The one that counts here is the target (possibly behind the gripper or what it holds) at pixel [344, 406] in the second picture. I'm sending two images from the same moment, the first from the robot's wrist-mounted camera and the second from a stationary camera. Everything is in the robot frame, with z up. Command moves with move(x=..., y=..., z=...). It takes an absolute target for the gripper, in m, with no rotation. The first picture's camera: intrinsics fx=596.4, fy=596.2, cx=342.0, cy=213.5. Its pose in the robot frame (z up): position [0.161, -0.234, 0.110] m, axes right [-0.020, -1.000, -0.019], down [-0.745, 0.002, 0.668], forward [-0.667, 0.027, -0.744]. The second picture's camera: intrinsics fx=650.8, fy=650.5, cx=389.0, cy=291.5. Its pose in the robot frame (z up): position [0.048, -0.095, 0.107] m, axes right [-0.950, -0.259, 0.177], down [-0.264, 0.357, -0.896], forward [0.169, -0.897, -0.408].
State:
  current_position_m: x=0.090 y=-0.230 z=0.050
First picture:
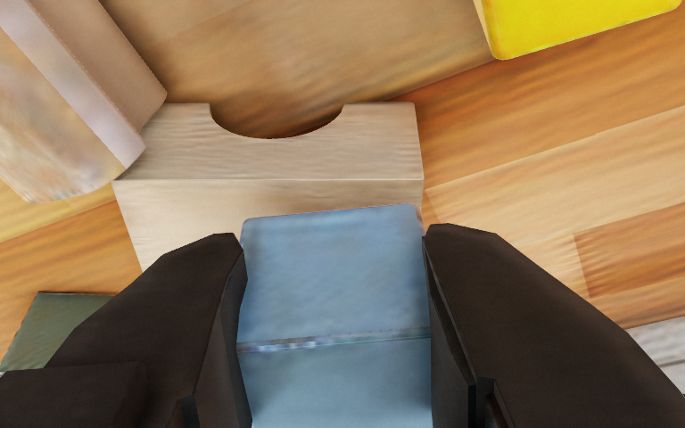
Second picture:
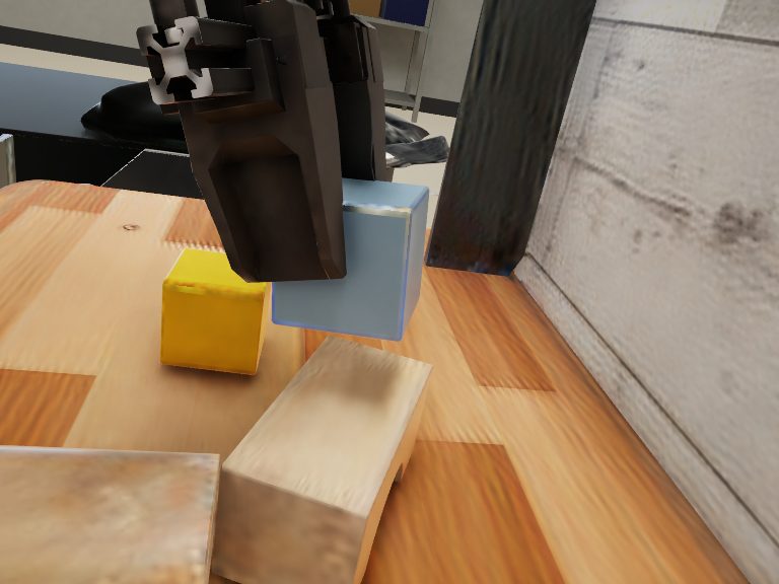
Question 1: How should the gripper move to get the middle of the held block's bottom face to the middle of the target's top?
move(x=0.084, y=-0.216, z=0.034)

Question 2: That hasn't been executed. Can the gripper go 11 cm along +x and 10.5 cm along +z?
move(x=0.200, y=-0.230, z=0.155)
